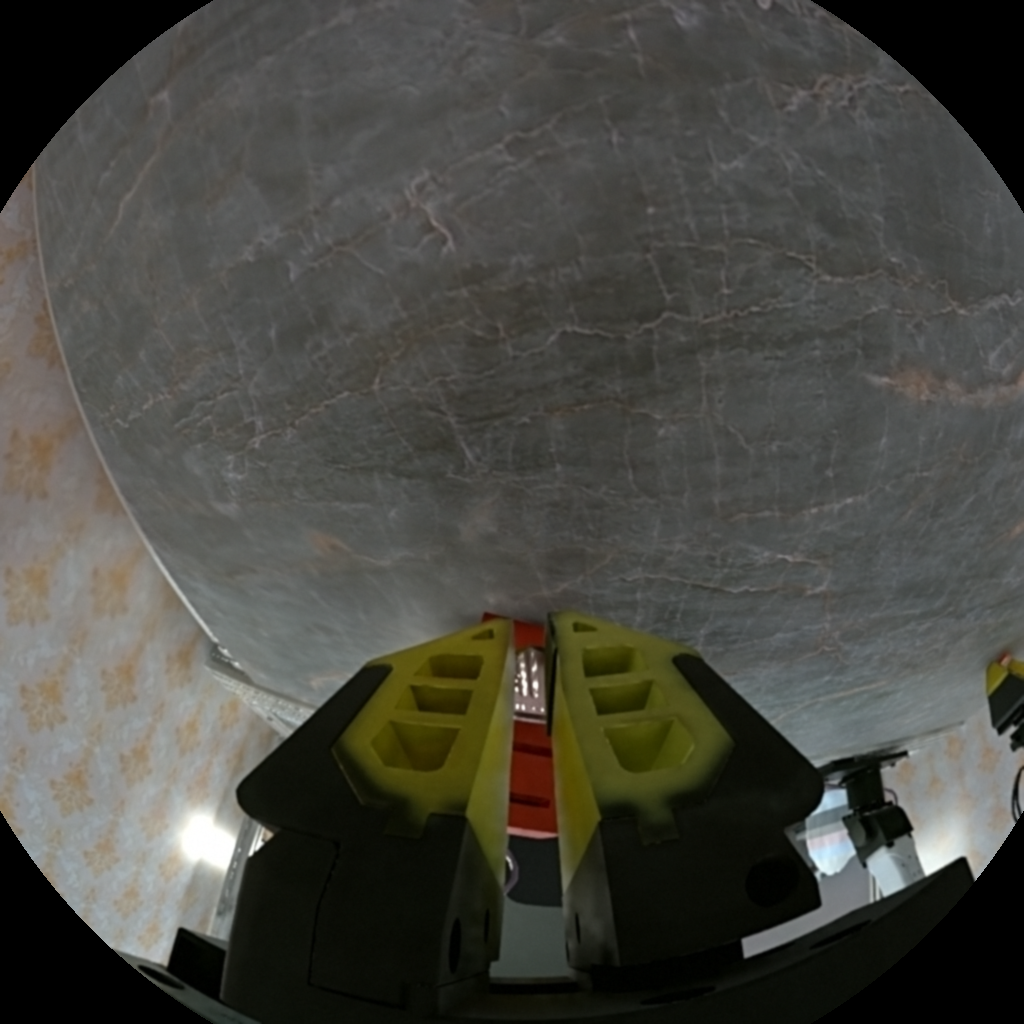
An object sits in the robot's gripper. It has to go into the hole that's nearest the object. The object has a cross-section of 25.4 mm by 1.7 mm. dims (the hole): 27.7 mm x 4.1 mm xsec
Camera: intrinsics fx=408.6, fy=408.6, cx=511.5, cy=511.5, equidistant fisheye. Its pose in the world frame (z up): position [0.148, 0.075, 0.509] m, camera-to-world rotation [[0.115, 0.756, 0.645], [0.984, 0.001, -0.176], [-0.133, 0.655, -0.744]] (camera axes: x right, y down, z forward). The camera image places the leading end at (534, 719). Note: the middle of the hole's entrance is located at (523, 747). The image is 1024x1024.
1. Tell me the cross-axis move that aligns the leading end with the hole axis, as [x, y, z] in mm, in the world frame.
[0.8, 2.3, 3.7]
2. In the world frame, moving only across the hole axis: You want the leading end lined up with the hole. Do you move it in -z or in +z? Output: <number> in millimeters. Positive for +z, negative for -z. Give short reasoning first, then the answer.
Move right ≈ 1.9 mm, along [0.32, 0.94, -0.14]
Move down in the image ≈ 4.0 mm, along [0.04, 0.13, 0.99]
z: 1.9 × -0.14 + 4.0 × 0.99 = 3.7 mm
Answer: 3.7
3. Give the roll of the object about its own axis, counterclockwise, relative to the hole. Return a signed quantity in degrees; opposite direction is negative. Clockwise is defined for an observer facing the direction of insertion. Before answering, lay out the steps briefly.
Across its leading end, its midline runs from (505, 715) to (563, 723)
Matched to the hole, that would run from (505, 716) to (563, 722)
So it's rolled about 1° clockwise
Answer: -1
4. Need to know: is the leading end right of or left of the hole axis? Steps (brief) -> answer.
Leading end at (534, 719), hole at (523, 747)
Gap along the axis ≈ 24.7 mm
Pushed straight in, it lands at (518, 738)
Its miss has a component of 4.7 px left
Scale that way ≈ 2.51 px/mm
Offset = 4.7 / 2.51 = 1.9 mm
Answer: left
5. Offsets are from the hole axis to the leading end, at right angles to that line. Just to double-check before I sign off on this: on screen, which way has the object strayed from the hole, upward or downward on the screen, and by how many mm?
Upward, 4.0 mm
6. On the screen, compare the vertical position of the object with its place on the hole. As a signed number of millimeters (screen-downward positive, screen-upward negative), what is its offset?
-4.0 mm
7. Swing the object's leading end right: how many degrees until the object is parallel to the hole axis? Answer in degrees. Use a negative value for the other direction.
-15
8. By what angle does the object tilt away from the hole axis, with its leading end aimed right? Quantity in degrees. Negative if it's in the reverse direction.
15
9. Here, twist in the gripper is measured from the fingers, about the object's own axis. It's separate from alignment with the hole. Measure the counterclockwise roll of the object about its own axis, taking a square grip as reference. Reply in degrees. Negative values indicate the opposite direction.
-10
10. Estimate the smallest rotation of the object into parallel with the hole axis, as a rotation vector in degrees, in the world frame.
[0, 0, -16]
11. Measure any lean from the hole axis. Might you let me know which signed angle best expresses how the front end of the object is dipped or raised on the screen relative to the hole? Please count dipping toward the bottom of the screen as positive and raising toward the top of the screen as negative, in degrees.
+2°
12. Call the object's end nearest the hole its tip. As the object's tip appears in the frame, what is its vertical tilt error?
Tip tilted down
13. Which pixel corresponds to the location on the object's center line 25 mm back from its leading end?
(532, 691)
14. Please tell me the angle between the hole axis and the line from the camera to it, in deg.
19
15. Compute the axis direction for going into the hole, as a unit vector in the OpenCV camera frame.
[-0.21, 0.72, 0.67]
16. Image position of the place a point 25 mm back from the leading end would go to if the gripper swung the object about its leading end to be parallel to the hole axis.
(555, 694)
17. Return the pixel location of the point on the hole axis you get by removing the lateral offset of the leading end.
(539, 731)
